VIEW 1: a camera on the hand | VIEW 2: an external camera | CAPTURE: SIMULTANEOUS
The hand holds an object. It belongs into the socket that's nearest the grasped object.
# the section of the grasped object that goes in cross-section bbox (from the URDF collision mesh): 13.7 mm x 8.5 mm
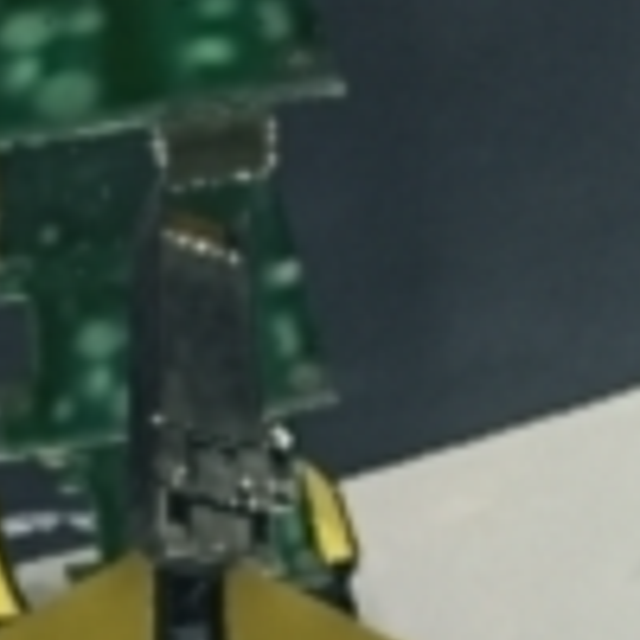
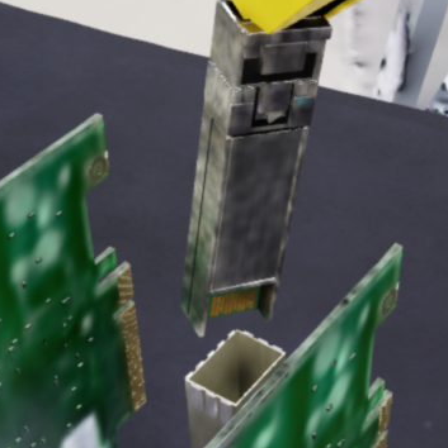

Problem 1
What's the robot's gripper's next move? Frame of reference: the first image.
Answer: Tilt the object's rear end 7° right and 6° to the far side, pivoting on its leading end. Turn it 30° counterclockwise, as seen from its rear end. Move the object 0.5 cm right and 0.5 cm to the near side. Then slide it straight in.
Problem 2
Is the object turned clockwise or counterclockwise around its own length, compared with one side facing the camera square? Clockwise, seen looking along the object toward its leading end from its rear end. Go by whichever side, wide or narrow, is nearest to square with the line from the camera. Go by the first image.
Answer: Clockwise
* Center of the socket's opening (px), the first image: [217, 153]
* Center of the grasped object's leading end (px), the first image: [190, 212]
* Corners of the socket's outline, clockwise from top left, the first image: [161, 135], [267, 117], [270, 170], [169, 187]
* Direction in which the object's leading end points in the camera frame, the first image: [-0.04, -0.64, 0.77]
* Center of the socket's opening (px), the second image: [236, 366]
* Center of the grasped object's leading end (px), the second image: [225, 317]
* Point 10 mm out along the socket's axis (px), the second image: [235, 324]
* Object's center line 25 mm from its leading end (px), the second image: [244, 197]
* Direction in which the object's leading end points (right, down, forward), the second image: [-0.18, 0.73, 0.66]
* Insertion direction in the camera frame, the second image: [-0.04, 0.70, 0.71]
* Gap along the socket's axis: 0.5 cm
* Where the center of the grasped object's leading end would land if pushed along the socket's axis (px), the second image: [226, 336]
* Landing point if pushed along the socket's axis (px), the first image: [185, 187]
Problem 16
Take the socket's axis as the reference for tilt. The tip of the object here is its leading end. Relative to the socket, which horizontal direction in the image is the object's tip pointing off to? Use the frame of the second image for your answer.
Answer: Left
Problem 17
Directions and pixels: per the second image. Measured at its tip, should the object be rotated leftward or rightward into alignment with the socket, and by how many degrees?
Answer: Rightward, 8°
